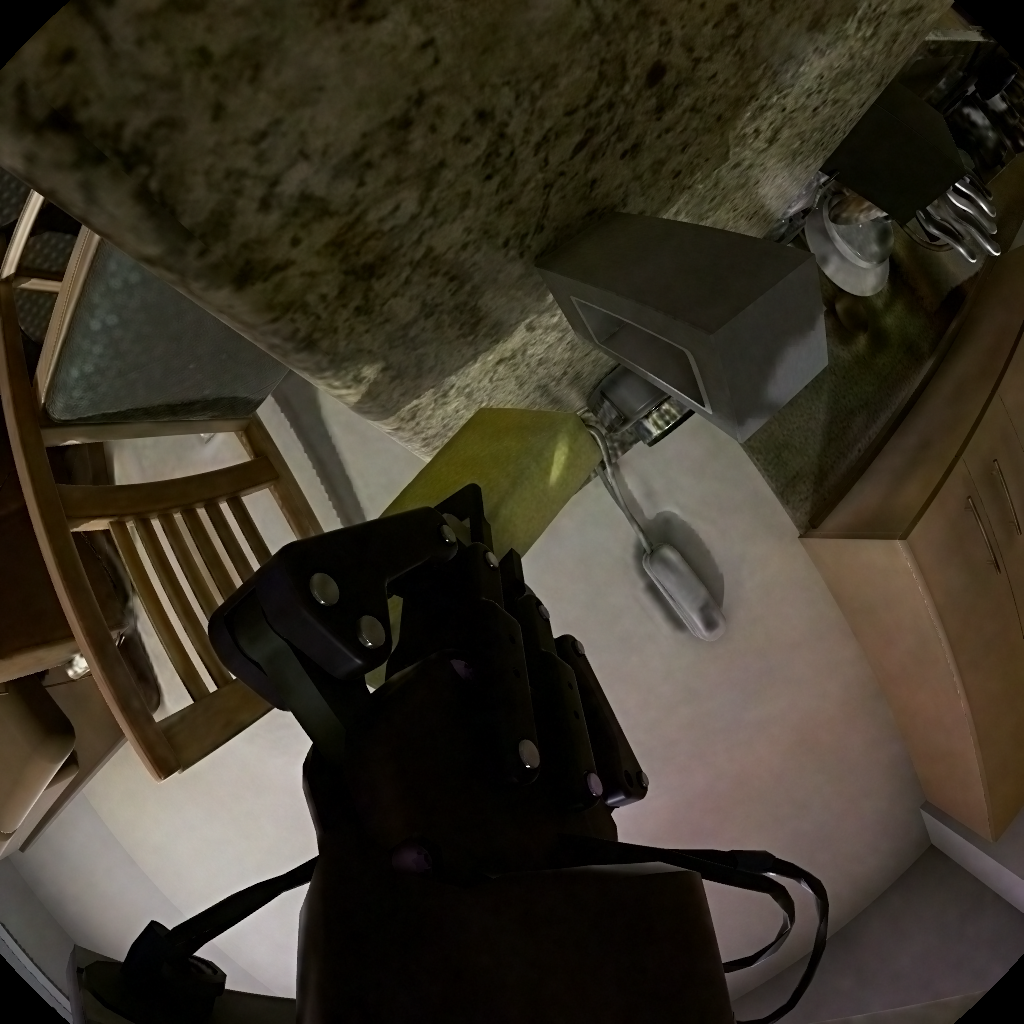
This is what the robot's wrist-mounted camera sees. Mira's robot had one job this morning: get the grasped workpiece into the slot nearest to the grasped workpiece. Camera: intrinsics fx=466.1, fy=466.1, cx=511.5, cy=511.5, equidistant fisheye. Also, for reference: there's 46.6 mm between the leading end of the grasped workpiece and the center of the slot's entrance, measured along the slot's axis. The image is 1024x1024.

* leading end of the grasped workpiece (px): (537, 426)
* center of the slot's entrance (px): (634, 345)
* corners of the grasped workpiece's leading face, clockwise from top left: (481, 404), (578, 409), (606, 454), (507, 438)
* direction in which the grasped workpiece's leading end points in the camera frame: [0.63, -0.74, 0.25]
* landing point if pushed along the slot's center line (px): (621, 359)
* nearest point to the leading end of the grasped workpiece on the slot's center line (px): (538, 420)
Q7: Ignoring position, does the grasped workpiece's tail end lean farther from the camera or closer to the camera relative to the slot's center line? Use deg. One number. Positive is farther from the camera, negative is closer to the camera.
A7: -21
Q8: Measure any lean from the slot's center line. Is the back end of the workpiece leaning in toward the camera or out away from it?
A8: toward
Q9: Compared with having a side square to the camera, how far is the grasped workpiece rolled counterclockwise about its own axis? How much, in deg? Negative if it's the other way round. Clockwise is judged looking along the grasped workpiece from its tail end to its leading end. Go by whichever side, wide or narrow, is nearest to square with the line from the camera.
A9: -29
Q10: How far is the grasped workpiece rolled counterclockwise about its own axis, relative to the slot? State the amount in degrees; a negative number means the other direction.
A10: 10
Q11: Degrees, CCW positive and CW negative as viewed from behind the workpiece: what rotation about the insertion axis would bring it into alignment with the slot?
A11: -10°
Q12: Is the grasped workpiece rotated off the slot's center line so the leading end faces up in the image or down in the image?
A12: up
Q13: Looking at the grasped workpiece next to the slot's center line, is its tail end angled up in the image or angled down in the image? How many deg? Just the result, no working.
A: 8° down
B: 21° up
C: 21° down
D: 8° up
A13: A
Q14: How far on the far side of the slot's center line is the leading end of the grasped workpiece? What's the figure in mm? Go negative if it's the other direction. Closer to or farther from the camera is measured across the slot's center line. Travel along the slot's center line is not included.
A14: 24
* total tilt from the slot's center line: 22°
